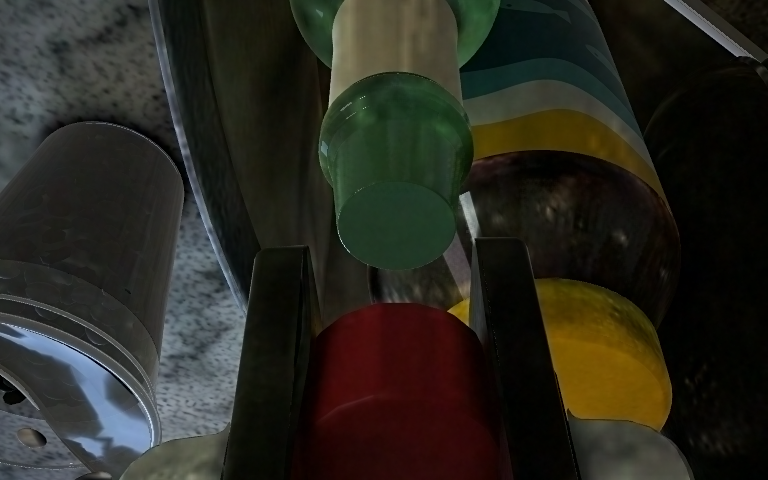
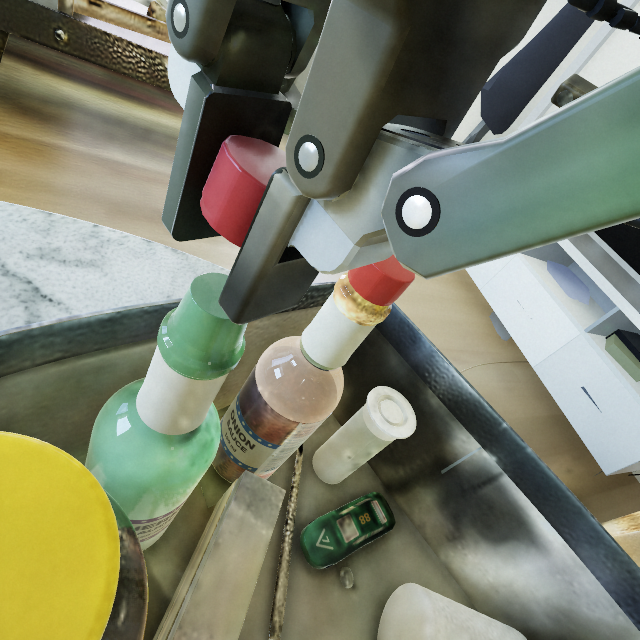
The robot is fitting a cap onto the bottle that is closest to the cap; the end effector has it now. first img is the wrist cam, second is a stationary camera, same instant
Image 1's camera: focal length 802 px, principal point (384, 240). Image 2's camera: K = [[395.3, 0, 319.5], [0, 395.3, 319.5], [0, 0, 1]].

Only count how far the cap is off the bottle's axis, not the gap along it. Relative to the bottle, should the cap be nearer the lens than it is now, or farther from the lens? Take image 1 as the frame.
Nearer
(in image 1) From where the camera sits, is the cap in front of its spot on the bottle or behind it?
behind
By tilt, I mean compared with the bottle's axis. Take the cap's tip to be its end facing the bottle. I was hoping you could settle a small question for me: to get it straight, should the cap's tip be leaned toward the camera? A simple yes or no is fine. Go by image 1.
Yes
